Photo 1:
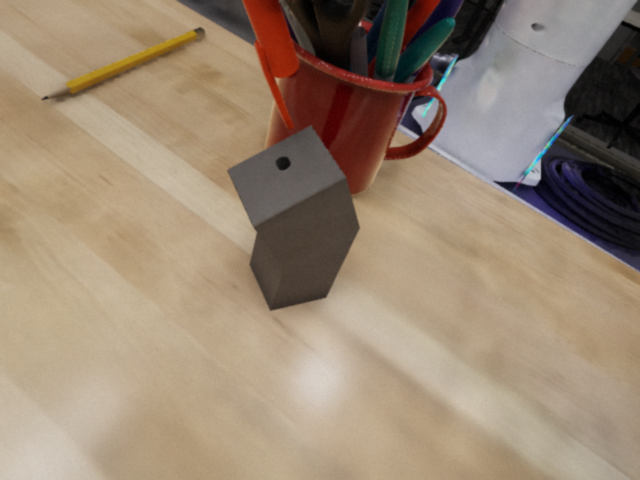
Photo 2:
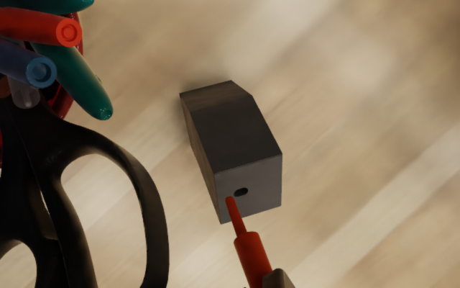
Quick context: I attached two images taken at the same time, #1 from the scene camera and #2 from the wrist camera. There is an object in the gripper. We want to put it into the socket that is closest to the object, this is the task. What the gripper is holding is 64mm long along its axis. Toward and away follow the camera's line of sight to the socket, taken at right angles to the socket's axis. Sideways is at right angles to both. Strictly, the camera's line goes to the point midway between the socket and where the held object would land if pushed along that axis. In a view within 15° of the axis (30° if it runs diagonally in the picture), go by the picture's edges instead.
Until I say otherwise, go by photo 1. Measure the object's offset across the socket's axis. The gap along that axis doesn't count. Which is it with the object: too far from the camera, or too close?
Too far from the camera, 8 mm.
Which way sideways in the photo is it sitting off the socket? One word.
right
